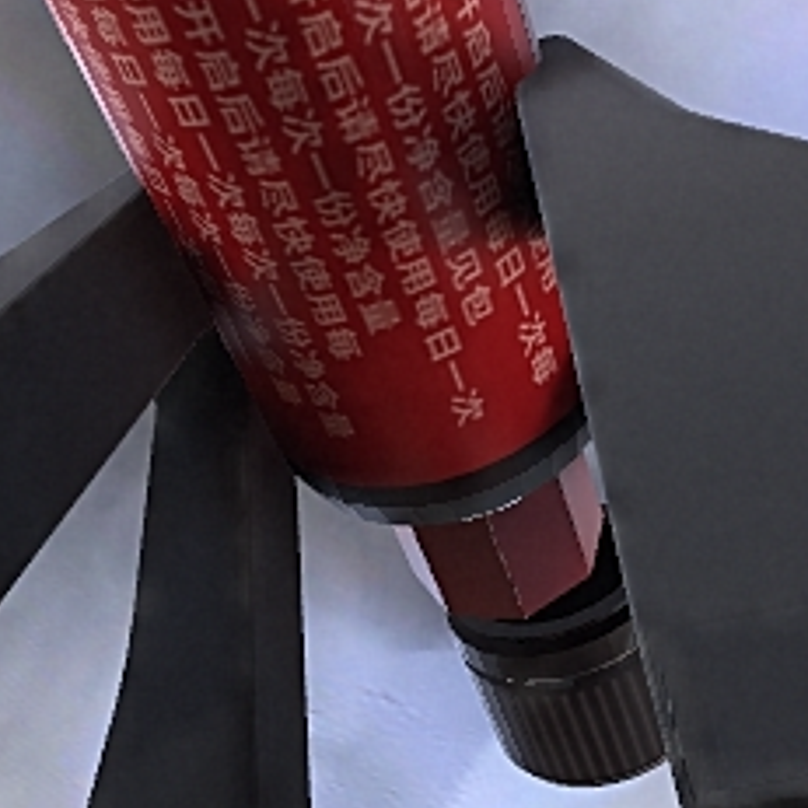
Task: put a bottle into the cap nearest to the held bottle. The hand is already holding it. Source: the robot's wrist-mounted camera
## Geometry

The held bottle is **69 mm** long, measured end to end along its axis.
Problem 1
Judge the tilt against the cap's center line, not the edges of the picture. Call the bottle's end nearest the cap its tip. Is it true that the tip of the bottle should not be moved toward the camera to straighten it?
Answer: No
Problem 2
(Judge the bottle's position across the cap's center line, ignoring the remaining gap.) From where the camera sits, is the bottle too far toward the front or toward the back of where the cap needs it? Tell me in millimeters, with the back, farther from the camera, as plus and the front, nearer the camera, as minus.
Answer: -6.5 mm
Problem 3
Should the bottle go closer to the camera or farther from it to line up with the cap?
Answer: Farther
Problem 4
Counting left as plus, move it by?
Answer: -2.7 mm
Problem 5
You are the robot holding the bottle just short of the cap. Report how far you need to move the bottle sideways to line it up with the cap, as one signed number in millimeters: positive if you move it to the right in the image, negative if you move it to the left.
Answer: +2.7 mm
